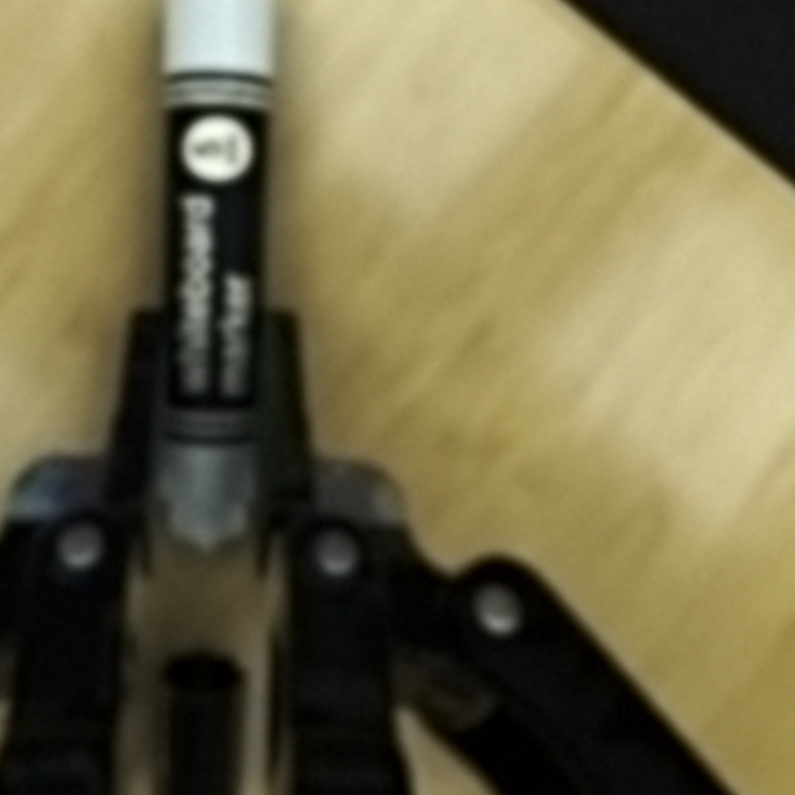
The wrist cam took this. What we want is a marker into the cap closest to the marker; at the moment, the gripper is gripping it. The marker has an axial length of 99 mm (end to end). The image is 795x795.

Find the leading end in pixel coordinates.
(206, 549)
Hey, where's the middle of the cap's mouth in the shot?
(201, 673)
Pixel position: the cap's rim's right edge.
(238, 674)
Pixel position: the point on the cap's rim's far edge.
(202, 652)
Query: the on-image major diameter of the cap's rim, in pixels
74 px
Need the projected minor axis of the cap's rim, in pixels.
43 px
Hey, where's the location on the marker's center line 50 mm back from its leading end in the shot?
(213, 268)
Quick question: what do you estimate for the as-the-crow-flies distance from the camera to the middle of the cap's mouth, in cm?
15.6 cm
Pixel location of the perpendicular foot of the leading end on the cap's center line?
(206, 546)
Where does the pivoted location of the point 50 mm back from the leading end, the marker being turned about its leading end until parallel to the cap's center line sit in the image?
(217, 268)
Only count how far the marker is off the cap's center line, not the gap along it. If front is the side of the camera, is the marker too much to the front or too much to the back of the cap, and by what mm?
Too much to the front, 2 mm.
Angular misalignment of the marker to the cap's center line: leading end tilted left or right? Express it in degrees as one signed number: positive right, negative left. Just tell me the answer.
1
